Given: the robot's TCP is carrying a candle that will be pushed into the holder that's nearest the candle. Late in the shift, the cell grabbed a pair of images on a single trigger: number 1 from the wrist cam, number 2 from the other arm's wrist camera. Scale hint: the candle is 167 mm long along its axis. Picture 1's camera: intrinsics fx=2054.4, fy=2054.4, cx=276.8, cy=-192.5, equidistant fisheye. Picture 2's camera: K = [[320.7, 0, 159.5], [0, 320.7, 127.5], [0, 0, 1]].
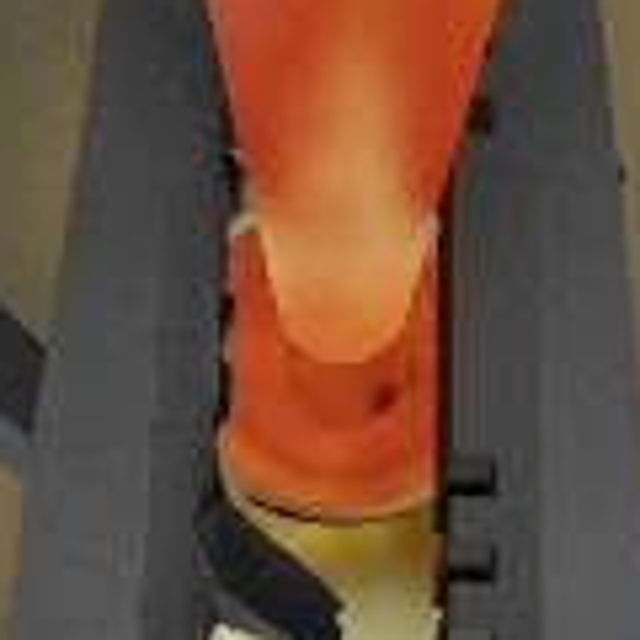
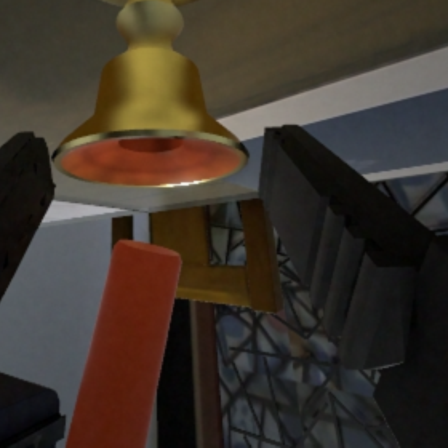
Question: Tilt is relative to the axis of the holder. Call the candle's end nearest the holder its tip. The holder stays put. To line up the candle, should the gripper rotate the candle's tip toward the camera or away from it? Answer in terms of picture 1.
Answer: Rotate the tip 16° toward the camera.
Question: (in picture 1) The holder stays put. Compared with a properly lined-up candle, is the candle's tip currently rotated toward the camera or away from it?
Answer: The tip is rotated 16° away from the camera.
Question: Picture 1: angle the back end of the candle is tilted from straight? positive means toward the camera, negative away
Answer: +16°
